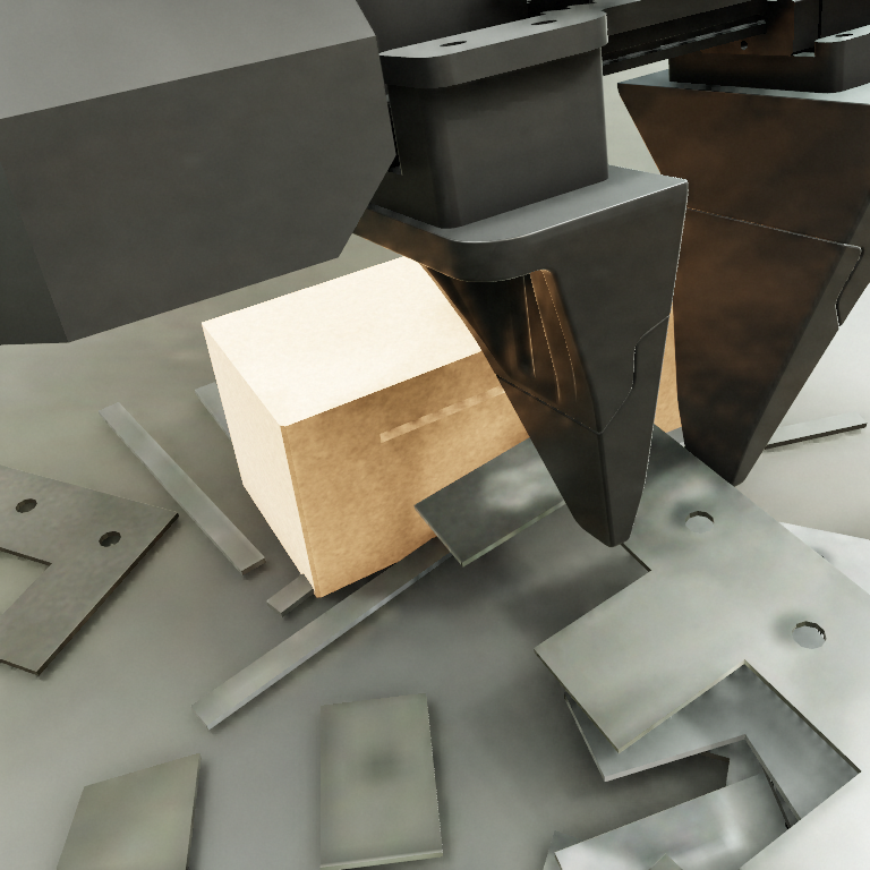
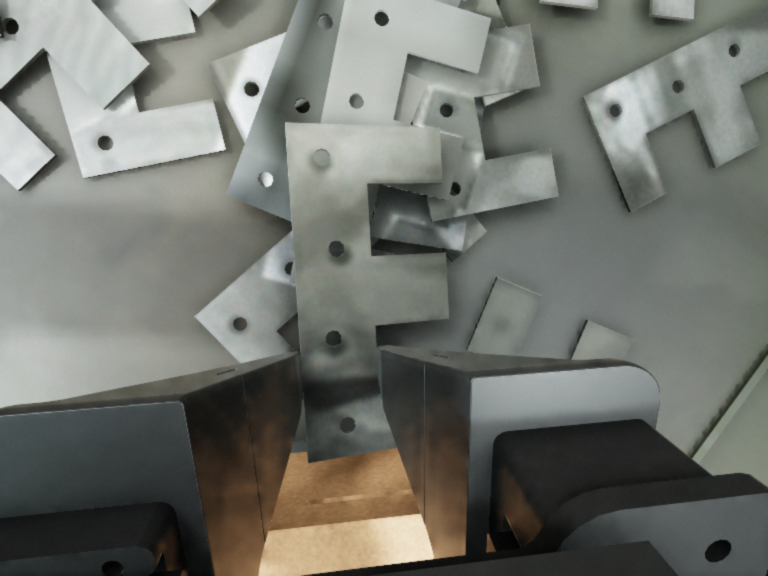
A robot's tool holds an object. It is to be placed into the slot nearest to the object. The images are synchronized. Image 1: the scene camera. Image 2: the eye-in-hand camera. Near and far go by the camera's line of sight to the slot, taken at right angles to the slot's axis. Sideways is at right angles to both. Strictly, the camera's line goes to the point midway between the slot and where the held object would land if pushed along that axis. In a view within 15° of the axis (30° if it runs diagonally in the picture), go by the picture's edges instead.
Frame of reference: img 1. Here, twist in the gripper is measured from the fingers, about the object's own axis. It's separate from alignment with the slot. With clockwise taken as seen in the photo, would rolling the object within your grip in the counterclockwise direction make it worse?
Yes

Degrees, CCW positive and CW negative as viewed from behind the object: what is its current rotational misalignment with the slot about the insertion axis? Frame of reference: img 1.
9°

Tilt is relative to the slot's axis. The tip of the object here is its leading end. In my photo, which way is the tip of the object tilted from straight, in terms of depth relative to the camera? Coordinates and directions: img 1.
Toward the camera

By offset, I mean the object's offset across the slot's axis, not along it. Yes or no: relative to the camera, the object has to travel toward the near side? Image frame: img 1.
Yes

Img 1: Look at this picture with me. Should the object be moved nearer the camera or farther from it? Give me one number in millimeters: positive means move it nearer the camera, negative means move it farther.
+4.6 mm

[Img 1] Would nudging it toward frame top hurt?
No

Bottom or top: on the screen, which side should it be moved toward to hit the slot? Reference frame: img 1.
top

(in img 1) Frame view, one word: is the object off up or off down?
down
